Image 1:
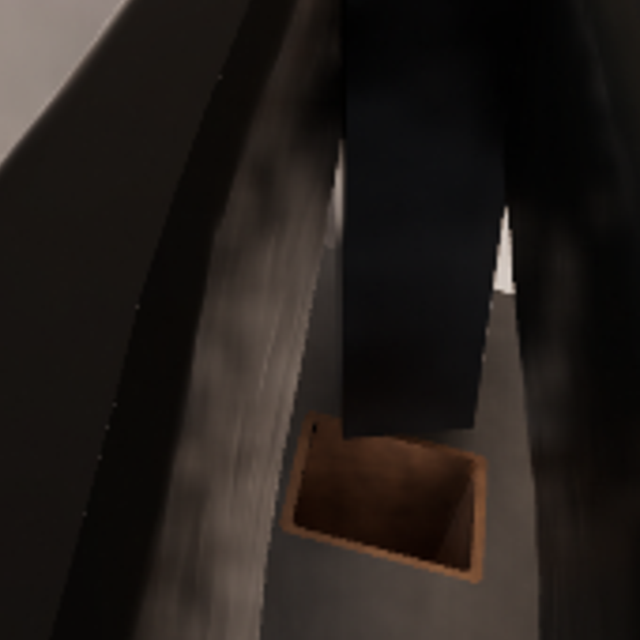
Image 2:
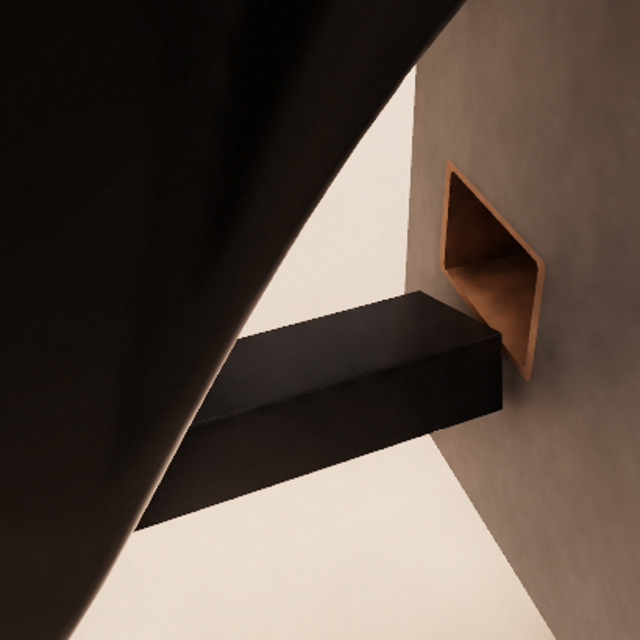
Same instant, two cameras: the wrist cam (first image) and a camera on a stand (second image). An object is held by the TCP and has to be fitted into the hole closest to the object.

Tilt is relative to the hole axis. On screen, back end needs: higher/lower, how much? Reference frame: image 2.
Higher, 2.9°
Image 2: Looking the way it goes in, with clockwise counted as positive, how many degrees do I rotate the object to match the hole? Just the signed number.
+14.8
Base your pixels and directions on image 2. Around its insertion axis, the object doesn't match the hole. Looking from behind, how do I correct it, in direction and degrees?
Clockwise by 14.8°
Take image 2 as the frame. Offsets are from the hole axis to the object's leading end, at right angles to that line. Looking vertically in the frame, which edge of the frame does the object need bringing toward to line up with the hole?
The top edge
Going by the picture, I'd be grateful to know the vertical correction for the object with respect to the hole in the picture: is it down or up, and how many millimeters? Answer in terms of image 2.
Up, 6.1 mm
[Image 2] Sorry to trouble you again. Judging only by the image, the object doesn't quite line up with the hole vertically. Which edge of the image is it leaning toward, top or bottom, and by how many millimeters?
Bottom, 6.1 mm
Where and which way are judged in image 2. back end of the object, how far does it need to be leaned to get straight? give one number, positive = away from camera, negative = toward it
+10.0°
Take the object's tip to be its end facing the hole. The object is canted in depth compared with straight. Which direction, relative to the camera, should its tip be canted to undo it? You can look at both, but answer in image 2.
Toward the camera
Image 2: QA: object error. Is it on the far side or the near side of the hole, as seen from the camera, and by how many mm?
Far side, 5.2 mm
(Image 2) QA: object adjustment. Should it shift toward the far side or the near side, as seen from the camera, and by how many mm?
Near side, 5.2 mm
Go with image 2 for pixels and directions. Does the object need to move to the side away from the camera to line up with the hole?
No
